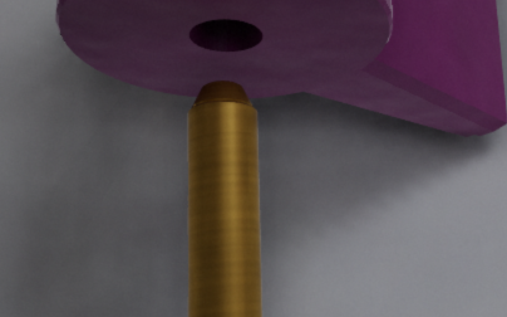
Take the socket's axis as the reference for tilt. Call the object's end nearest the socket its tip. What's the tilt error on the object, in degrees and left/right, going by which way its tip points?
2° left
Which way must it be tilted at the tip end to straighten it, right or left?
right
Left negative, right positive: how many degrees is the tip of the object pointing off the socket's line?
-2°
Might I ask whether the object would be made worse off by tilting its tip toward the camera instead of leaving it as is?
Yes
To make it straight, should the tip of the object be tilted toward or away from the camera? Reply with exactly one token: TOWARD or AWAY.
AWAY
